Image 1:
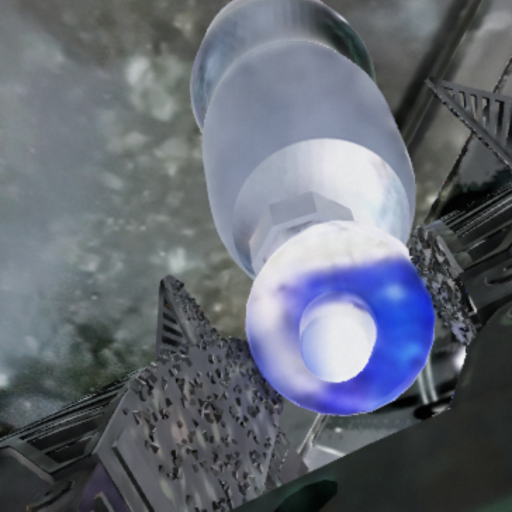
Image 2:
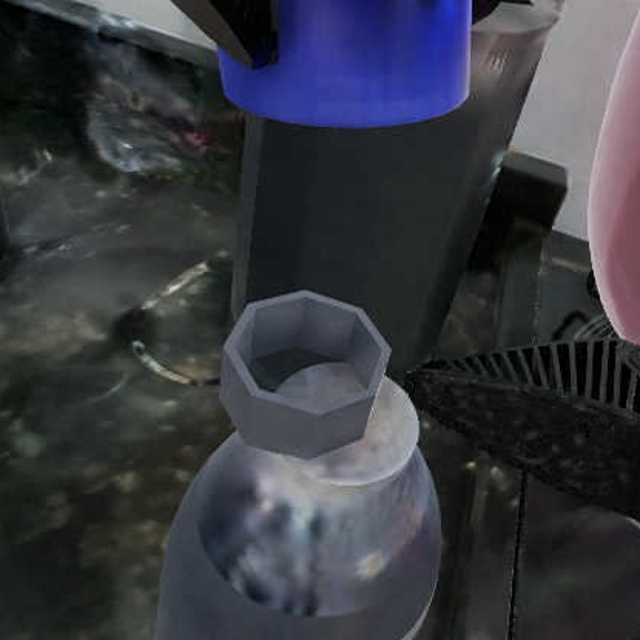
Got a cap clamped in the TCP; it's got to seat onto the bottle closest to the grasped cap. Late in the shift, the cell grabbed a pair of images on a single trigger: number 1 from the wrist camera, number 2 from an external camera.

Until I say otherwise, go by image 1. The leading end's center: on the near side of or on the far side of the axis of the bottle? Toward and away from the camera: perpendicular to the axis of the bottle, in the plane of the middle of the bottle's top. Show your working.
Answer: Image 1: leading end at (342, 307), bottle at (312, 267)
Image 2: leading end at (349, 89), bottle at (311, 348)
Let g be the gap along the axis, d the offset away from image 1's camera, and s the offset to the right in image 1
s ≈ 3.8 mm
In image 1 it looks 7.8 mm out along the axis: 0.43 g + 0.9 d - 0.02 s = 7.8
In image 2 it looks 32.6 mm out along the axis: 0.66 g - 0.64 d + 0.39 s = 32.6
Solving: g = 38.0 mm, d = -9.4 mm
Final answer: near side
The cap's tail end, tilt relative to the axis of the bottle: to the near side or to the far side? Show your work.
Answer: Leading end at (342, 307)
30 mm back along its center line: (335, 346)
If it were straight, that would be at (369, 401)
The difference has a component of 55.8 px to the near side
At about 6.04 px/mm, that's 55.8 / 6.04 = 9.2 mm
Its tail end leans asin(9.2 / 30) = 18° that way, so its leading end points to the far side
Final answer: near side
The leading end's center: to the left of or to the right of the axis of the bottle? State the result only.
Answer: right
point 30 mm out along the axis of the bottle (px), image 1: (328, 336)
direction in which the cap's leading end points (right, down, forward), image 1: [0.06, -0.11, 0.99]
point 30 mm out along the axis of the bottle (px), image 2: (343, 190)
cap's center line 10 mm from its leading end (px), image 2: (344, 4)
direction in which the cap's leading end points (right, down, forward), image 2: [-0.06, 0.83, 0.55]
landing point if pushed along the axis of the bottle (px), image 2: (310, 300)
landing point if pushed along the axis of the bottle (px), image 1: (319, 222)
